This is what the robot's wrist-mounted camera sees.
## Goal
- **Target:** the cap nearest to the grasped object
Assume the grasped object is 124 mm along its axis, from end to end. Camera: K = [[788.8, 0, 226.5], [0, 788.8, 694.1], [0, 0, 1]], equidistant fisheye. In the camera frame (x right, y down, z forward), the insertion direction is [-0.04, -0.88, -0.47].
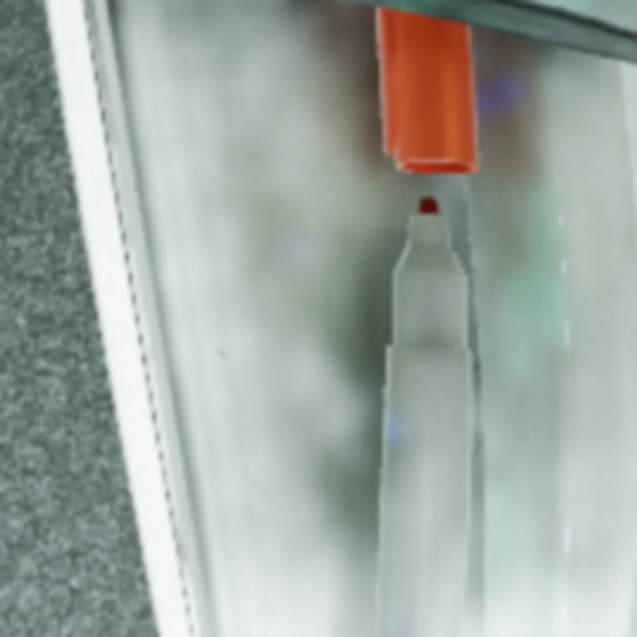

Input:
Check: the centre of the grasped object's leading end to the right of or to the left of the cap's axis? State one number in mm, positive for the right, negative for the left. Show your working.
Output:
Leading end at (428, 198), cap at (437, 167)
Gap along the axis ≈ 6.8 mm
Pushed straight in, it lands at (427, 164)
Its miss has a component of 10.0 px to the left
Scale that way ≈ 5.27 px/mm
Offset = 10.0 / 5.27 = 1.9 mm
Answer: -1.9
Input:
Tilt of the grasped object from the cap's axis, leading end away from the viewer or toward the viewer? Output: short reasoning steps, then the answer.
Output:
If it were straight, the grasped object would be seen about 82° from end-on
It's seen about 74° from end-on
Its back end leans 82 - 74 = 8° toward the viewer, so its leading end points away from the viewer
Answer: Away
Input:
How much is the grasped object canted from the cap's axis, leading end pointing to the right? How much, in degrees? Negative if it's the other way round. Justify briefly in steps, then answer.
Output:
Leading end at (428, 198)
50 mm back along its center line: (427, 452)
If it were straight, that would be at (428, 448)
The difference has a component of 0.8 px to the left
At about 5.13 px/mm, that's 0.8 / 5.13 = 0.2 mm
Its back end leans asin(0.2 / 50) = 0° that way
Answer: 0
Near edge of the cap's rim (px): (437, 160)
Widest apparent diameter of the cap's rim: 73 px
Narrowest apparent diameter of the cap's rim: 12 px
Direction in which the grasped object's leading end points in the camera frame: [-0.01, -0.94, -0.35]
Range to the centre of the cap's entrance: 16.3 cm
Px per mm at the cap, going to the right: 5.2
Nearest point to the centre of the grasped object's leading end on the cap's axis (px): (438, 200)
